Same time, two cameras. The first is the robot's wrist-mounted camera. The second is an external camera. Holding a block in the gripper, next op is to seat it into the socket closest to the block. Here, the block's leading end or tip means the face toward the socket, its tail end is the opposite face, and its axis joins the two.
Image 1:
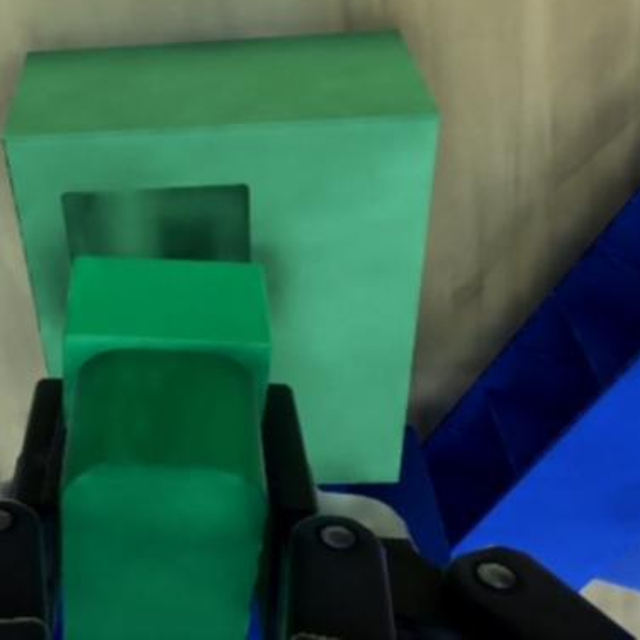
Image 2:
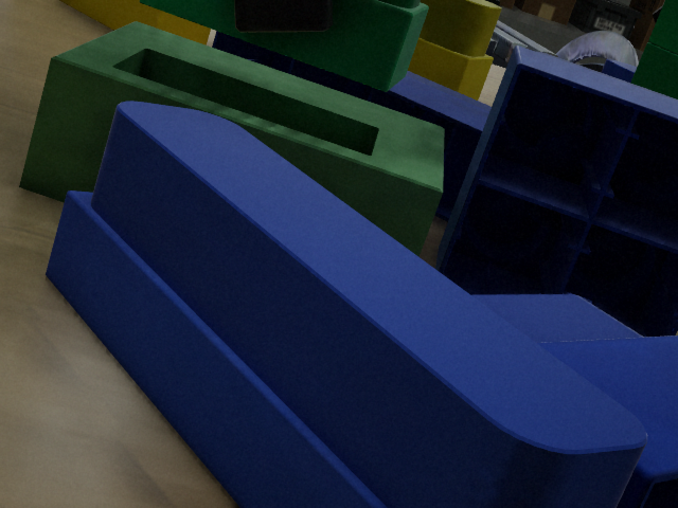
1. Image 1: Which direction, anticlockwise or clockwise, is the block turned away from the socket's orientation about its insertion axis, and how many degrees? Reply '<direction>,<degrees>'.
clockwise,6

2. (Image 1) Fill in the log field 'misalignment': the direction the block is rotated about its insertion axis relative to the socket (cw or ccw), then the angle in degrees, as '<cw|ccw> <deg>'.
cw 6

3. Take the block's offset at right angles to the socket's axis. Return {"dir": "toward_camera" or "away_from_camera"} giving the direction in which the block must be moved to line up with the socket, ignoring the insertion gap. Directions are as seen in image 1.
{"dir": "toward_camera"}

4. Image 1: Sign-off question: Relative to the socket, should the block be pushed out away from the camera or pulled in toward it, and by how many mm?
In toward the camera, 1.7 mm

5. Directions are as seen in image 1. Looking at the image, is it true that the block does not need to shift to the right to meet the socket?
No

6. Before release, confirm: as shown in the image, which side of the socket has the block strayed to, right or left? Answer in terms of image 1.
Left

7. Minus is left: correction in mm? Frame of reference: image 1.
1.0 mm
